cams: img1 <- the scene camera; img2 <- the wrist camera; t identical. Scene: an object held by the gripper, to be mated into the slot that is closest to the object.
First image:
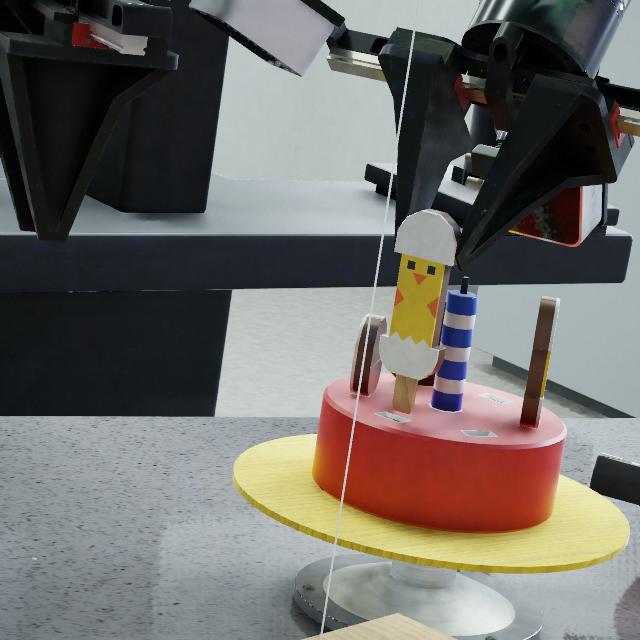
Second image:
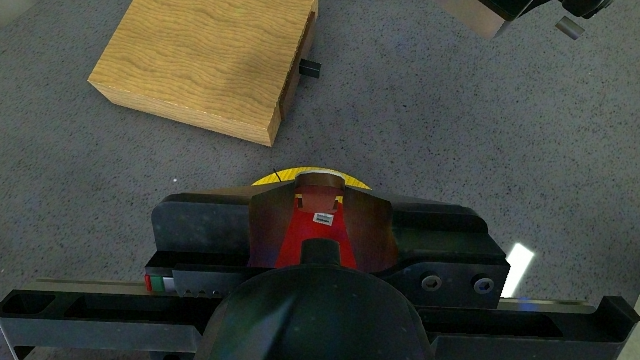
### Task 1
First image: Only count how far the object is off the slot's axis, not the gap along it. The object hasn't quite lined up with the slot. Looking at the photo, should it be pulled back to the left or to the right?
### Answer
It should be pulled back to the left.

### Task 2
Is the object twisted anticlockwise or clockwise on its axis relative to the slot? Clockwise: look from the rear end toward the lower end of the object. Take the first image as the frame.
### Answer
Anticlockwise

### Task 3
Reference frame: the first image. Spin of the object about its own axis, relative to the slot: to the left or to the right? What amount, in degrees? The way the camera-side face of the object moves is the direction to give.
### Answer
12° right

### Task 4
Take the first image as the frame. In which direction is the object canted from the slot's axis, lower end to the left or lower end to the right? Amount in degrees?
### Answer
0°

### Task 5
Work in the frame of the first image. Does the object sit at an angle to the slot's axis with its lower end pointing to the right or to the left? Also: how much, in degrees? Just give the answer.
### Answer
0°

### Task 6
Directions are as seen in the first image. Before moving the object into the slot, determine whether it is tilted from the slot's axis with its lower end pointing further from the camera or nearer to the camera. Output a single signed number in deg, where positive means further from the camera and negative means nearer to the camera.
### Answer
1

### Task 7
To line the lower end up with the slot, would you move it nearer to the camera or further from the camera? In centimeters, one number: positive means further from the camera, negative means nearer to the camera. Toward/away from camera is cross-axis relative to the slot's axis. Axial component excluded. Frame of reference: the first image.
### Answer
0.52

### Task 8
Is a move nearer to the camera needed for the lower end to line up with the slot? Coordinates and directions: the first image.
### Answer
No
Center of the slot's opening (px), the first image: (392, 417)
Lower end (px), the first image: (401, 412)
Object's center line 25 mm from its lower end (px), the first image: (411, 353)
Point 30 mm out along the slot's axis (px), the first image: (403, 346)
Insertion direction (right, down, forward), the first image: [-0.14, 0.96, 0.22]
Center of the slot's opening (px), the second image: (323, 218)
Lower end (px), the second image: (316, 212)
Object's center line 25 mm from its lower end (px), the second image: (317, 204)
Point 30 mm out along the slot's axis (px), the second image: (325, 210)
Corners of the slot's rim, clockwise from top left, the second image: (316, 212), (332, 216), (330, 223), (314, 219)
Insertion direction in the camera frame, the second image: [-0.04, 0.29, 0.96]
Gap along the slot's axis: 0.41 cm
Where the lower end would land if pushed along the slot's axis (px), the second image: (316, 213)
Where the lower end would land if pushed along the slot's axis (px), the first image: (400, 421)
